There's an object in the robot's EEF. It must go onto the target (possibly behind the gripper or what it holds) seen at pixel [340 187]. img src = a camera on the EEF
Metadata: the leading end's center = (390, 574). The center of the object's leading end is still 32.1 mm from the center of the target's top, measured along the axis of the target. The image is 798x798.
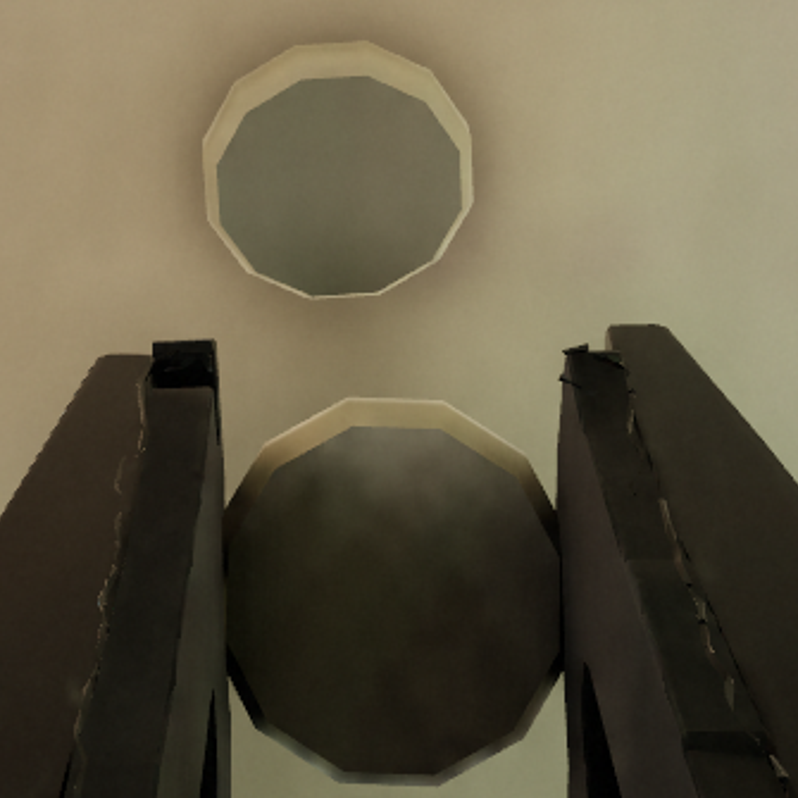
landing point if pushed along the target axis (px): (347, 217)
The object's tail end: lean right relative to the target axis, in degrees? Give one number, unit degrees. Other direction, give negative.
0
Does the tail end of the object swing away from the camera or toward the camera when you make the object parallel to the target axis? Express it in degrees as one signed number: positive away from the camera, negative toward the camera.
26
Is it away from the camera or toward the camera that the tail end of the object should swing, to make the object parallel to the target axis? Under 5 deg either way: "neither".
away
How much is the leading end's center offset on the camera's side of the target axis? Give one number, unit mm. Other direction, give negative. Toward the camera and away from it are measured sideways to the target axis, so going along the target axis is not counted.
-2.0
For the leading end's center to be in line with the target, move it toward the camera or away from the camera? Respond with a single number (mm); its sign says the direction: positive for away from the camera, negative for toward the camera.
-2.0
